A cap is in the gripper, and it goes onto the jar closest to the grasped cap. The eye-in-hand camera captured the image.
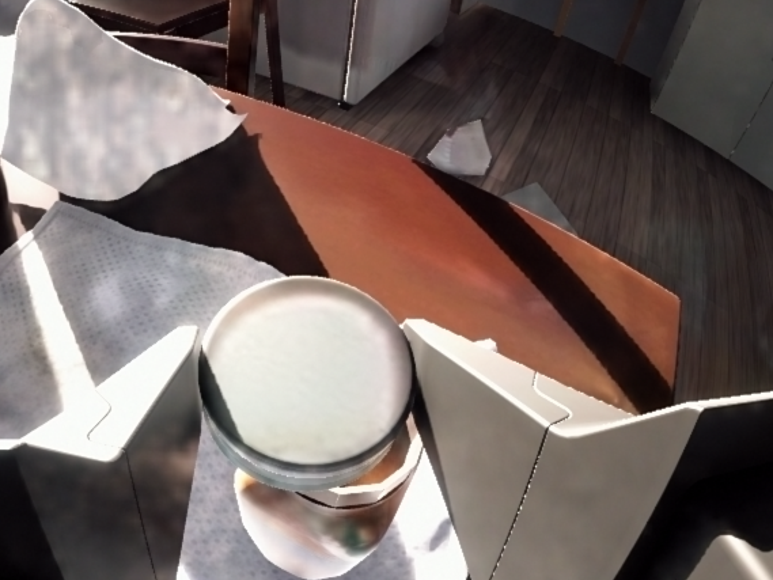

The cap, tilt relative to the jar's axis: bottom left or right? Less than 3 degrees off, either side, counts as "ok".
ok

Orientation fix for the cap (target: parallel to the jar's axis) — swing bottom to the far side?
no
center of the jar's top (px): (348, 416)
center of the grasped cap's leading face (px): (303, 392)
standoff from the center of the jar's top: 8 mm
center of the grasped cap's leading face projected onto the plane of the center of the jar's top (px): (300, 411)
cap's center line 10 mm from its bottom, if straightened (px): (308, 367)
